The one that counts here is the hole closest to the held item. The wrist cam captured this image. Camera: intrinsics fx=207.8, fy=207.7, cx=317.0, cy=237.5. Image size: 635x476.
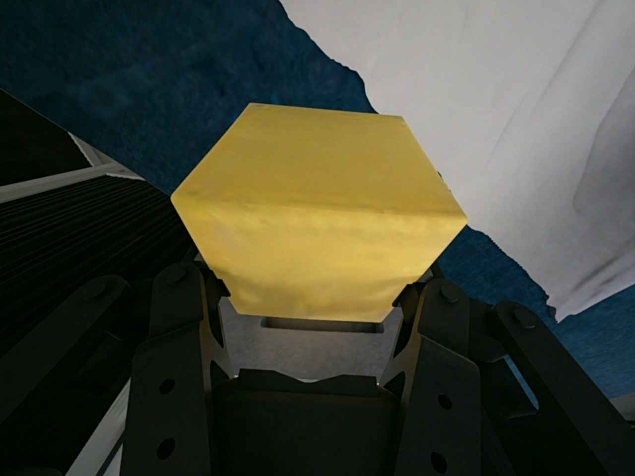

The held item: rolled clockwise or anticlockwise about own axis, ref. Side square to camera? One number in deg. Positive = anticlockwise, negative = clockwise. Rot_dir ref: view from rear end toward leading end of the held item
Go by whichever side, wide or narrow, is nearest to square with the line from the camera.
1.4
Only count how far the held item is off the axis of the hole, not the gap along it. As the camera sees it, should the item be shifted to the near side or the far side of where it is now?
the far side
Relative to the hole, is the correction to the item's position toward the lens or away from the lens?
Away from the lens
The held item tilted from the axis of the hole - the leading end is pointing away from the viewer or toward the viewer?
toward
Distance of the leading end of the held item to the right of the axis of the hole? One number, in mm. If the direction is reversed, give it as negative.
-8.0
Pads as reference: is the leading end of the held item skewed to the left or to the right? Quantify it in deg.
0.7 degrees left
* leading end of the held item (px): [313, 260]
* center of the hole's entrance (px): [324, 273]
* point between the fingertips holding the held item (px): [317, 222]
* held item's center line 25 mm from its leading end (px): [316, 232]
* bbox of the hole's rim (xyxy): [259, 226, 384, 335]
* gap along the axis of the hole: 26.1 mm
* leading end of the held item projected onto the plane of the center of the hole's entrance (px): [312, 277]
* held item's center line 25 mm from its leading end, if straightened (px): [315, 237]
